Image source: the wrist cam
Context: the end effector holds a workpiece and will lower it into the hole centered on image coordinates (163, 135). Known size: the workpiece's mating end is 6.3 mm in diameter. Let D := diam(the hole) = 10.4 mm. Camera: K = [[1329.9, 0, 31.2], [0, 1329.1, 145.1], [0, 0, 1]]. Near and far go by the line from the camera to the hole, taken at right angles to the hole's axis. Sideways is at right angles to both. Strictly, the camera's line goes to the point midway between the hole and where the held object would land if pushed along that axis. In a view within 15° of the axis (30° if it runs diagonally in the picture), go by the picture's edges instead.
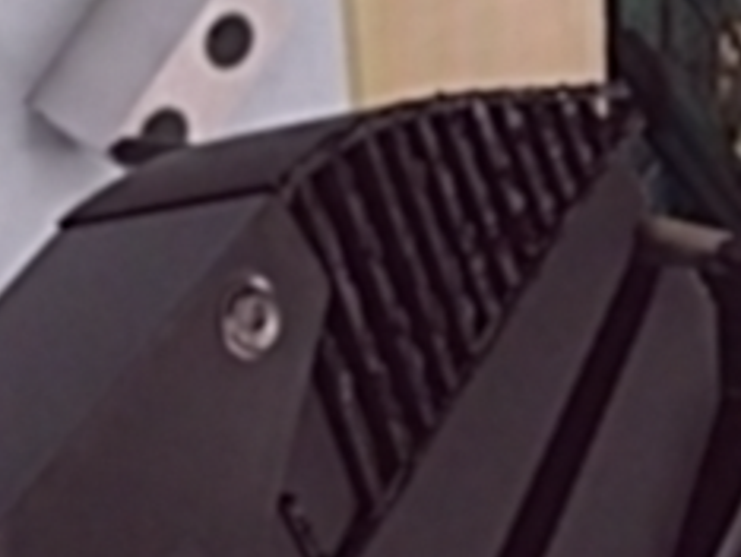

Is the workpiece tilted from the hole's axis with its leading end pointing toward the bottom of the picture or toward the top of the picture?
Down

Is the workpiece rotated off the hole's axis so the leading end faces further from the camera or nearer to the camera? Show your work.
If it were straight, the workpiece would be seen about 34° from end-on
It's seen about 24° from end-on
Its back end leans 34 - 24 = 10° nearer to the camera, so its leading end points further from the camera
So: Further

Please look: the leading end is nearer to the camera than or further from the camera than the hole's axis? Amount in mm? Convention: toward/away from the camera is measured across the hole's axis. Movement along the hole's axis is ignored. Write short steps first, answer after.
Leading end at (119, 149), hole at (163, 135)
Gap along the axis ≈ 0.7 mm
Pushed straight in, it lands at (117, 148)
Its miss has a component of 33.4 px nearer to the camera
Scale that way ≈ 4.33 px/mm
Offset = 33.4 / 4.33 = 7.7 mm
So: Nearer, 7.7 mm

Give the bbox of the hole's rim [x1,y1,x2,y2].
[140, 109, 186, 160]

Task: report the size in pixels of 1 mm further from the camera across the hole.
4.3

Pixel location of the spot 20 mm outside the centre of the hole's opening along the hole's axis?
(221, 165)

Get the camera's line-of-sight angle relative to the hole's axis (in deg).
35°

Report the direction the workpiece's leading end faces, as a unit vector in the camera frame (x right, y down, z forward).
[-0.34, -0.07, 0.94]
